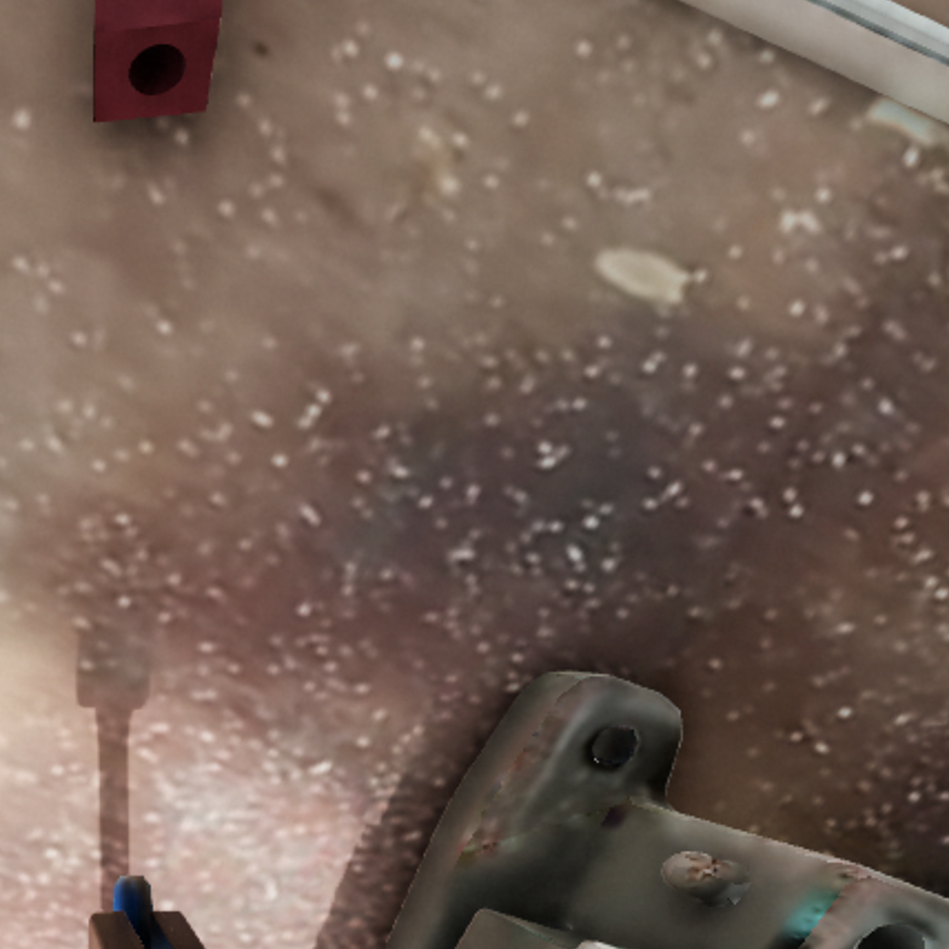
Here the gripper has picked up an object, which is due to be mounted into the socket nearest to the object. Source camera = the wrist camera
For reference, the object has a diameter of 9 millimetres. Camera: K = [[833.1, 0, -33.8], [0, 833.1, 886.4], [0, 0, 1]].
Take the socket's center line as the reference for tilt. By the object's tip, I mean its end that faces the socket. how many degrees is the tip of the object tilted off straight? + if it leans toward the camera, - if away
-6°
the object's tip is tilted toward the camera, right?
no
